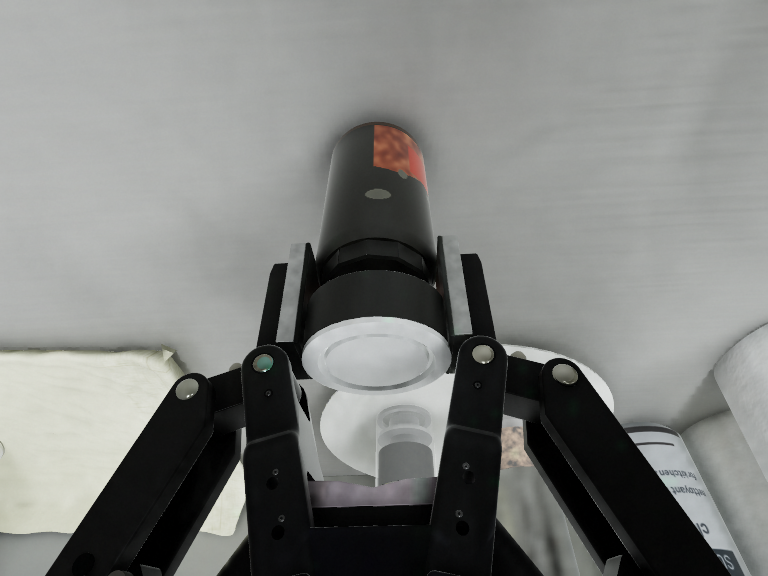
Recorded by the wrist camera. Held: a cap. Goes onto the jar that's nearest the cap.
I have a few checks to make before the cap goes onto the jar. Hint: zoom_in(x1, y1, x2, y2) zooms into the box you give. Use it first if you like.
zoom_in(240, 170, 430, 360)
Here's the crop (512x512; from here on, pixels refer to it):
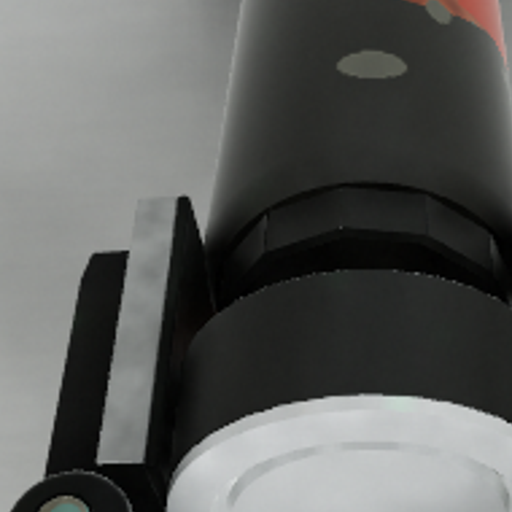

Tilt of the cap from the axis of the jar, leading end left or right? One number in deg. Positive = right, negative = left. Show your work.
Leading end at (367, 389)
10 mm back along its center line: (368, 466)
If it were straight, that would be at (366, 460)
The difference has a component of 1.5 px right
At about 9.49 px/mm, that's 1.5 / 9.49 = 0.2 mm
Its tail end leans asin(0.2 / 10) = 1° that way, so its leading end points left
=> -1

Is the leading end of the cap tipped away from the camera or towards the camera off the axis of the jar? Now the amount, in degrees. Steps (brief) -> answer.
If it were straight, the cap would be seen about 49° from end-on
It's seen about 55° from end-on
Its tail end leans 55 - 49 = 6° away from the camera, so its leading end points towards the camera
=> 6° towards

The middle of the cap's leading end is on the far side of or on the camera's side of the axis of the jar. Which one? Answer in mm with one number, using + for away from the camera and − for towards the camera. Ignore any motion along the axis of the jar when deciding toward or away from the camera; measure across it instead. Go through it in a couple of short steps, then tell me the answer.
Leading end at (367, 389), jar at (367, 342)
Gap along the axis ≈ 8.9 mm
Pushed straight on, it lands at (368, 331)
Its miss has a component of 10.7 px towards the camera
Scale that way ≈ 5.93 px/mm
Offset = 10.7 / 5.93 = 1.8 mm
=> -1.8
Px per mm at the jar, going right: 8.5
